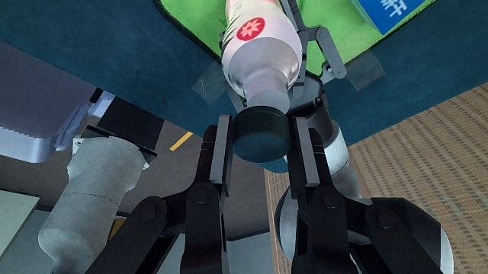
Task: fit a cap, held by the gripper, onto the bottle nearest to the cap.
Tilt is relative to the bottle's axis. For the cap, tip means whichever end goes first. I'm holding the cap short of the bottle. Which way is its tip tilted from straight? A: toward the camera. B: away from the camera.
A
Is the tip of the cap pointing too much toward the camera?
Yes
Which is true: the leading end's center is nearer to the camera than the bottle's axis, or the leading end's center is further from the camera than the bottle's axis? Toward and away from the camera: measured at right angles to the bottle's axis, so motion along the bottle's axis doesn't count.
nearer
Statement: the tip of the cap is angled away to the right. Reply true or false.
true
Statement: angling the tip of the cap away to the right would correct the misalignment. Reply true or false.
false
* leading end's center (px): x=260, y=124
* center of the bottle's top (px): x=268, y=107
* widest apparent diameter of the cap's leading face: 55 px
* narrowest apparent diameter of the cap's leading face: 35 px
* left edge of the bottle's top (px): x=247, y=110
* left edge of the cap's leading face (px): x=233, y=126
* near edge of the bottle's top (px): x=266, y=90
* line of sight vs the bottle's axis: 42.5°
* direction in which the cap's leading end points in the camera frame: [0.03, -0.81, 0.58]
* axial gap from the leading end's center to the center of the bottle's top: 15.4 mm
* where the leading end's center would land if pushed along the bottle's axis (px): x=258, y=106
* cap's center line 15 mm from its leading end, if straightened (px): x=262, y=145
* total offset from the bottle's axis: 6.4 mm
